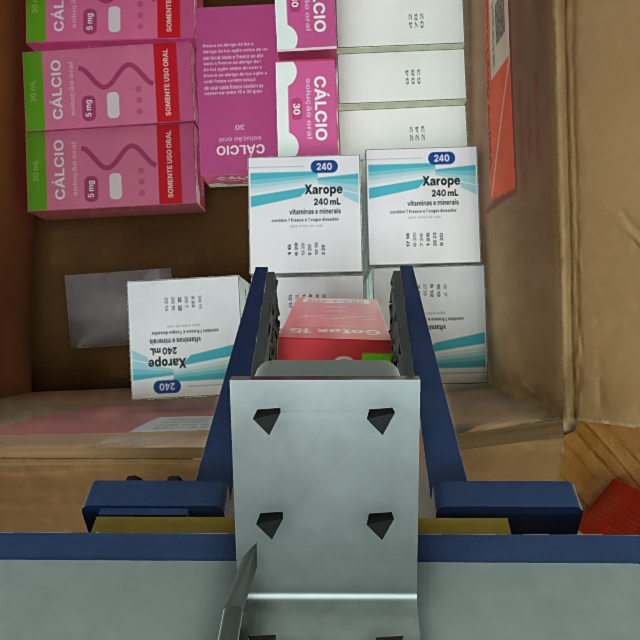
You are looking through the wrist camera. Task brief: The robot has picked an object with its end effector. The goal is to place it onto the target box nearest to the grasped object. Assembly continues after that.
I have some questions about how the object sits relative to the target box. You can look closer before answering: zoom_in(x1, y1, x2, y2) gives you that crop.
zoom_in(140, 210, 480, 550)
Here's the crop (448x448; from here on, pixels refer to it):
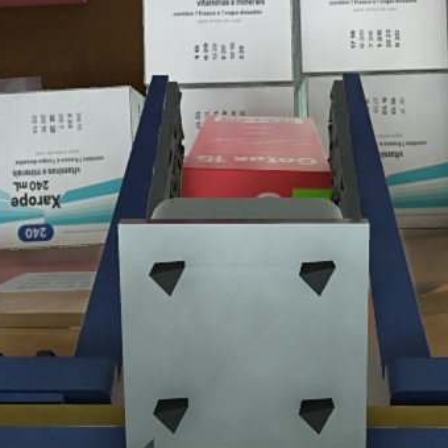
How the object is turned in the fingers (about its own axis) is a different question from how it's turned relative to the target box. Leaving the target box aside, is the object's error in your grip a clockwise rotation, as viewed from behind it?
Yes
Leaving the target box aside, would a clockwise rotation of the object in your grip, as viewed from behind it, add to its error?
Yes
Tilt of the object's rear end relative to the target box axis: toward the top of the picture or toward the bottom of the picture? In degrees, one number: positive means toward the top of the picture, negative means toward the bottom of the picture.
-12
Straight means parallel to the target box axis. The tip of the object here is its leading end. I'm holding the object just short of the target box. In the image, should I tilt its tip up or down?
Down
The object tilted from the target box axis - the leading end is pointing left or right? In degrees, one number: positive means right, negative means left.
+1
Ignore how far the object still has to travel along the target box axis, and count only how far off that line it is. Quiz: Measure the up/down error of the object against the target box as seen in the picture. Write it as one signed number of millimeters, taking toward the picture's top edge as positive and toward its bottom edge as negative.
-6.0 mm
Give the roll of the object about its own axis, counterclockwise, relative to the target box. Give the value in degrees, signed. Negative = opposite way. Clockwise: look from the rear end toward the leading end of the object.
-3
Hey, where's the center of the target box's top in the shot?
[222, 165]
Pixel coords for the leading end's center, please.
[257, 177]
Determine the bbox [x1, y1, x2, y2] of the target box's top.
[145, 84, 299, 246]
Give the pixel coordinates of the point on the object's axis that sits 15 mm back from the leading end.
[257, 188]
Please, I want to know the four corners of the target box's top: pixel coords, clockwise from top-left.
[145, 88], [295, 84], [299, 243], [148, 246]
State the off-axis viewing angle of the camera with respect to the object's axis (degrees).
12
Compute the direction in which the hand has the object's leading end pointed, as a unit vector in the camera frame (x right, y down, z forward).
[0.03, -0.17, 0.99]
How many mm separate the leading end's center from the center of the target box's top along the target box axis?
Can't tell exactly from nearly end-on: about 76 to 116 mm. A side view would settle it.
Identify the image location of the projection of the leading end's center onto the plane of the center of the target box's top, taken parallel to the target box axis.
[256, 179]
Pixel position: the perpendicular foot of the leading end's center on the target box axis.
[212, 158]
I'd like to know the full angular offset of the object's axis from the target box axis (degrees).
12
